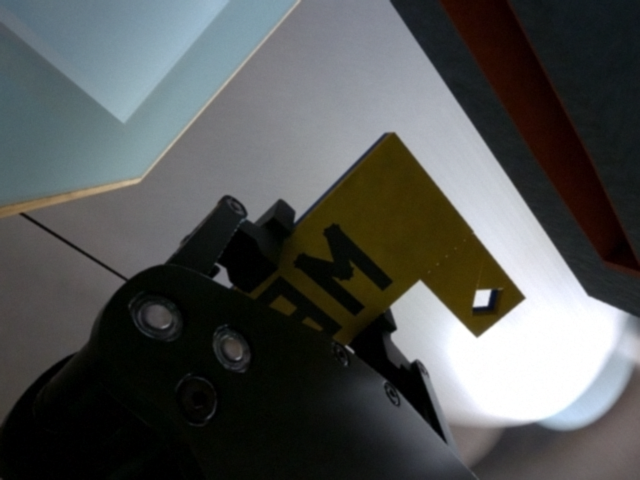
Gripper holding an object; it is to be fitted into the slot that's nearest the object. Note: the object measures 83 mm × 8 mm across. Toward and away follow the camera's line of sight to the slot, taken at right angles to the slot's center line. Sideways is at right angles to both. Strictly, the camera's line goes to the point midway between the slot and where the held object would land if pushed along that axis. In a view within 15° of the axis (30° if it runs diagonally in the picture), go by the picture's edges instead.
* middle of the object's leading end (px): (463, 223)
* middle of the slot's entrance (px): (555, 149)
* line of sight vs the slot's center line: 57 degrees
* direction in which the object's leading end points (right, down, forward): [0.71, -0.69, -0.14]
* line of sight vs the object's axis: 77 degrees
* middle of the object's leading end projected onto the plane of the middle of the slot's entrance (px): (496, 191)
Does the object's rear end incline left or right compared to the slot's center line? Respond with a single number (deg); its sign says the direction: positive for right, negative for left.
-3
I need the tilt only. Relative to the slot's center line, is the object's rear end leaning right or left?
left
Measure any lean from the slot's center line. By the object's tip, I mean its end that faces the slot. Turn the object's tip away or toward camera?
away
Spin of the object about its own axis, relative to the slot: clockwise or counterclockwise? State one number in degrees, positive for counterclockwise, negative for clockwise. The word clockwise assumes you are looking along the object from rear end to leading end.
1
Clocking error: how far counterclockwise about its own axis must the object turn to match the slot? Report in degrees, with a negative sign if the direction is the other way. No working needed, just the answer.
-1
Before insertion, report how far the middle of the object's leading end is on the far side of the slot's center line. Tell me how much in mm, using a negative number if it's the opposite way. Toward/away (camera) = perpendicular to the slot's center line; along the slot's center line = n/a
34.7
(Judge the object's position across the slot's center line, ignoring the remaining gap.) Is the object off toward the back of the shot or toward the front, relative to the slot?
Toward the back
